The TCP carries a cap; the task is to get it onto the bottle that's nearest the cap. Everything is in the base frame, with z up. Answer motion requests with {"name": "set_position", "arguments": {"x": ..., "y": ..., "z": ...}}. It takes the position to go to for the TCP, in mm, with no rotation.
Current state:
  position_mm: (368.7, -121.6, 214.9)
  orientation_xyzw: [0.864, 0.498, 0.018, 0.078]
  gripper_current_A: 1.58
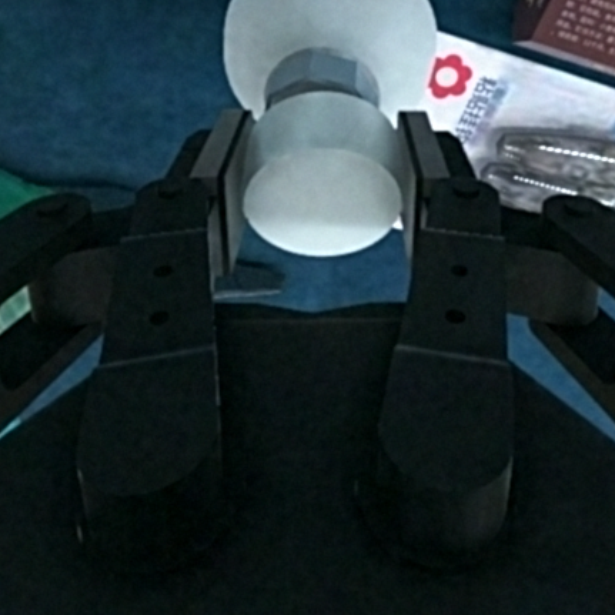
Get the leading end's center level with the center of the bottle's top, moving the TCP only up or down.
{"name": "set_position", "arguments": {"x": 368.7, "y": -121.6, "z": 204.5}}

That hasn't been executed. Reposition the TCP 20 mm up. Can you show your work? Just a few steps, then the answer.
Now at (368.7, -121.6, 214.9)
Move by (0.0, 0.0, 20.0)
x: 368.7 + 0.0 = 368.7
y: -121.6 + 0.0 = -121.6
z: 214.9 + 20.0 = 234.9
Answer: {"name": "set_position", "arguments": {"x": 368.7, "y": -121.6, "z": 234.9}}
